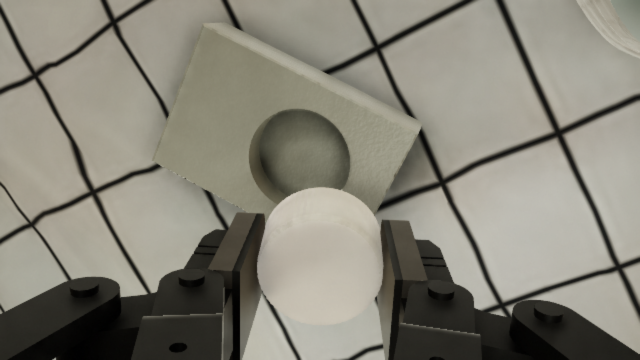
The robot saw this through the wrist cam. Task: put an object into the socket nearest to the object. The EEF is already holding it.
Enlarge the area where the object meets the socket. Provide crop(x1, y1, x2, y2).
crop(200, 0, 540, 340)
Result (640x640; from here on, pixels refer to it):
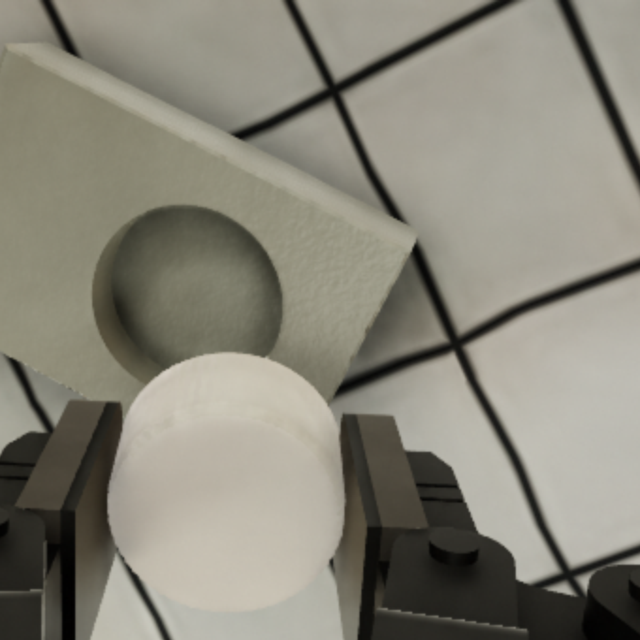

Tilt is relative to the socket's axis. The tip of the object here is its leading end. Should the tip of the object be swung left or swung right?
It should be swung right.

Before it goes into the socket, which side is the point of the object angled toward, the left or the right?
It's angled toward the left.

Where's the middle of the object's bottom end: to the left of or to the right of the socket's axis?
right

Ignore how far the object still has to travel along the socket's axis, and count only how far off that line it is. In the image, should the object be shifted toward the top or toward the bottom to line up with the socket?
Toward the top

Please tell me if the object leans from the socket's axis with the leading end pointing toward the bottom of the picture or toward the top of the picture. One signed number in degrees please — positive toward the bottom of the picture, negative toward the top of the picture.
-6.1

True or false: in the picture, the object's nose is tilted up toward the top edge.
True

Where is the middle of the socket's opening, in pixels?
(185, 303)

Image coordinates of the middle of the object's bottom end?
(230, 454)

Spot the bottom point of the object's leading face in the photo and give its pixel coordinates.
(230, 550)

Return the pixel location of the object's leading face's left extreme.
(119, 455)

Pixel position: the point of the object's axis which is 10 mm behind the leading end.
(227, 489)

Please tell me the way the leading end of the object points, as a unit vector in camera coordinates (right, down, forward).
[0.04, -0.37, 0.93]

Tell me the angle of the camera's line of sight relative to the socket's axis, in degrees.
20.3

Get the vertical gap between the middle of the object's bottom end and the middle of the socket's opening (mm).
28

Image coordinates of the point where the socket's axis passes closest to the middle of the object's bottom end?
(134, 348)

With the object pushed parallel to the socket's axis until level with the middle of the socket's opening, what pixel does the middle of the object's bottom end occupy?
(267, 394)
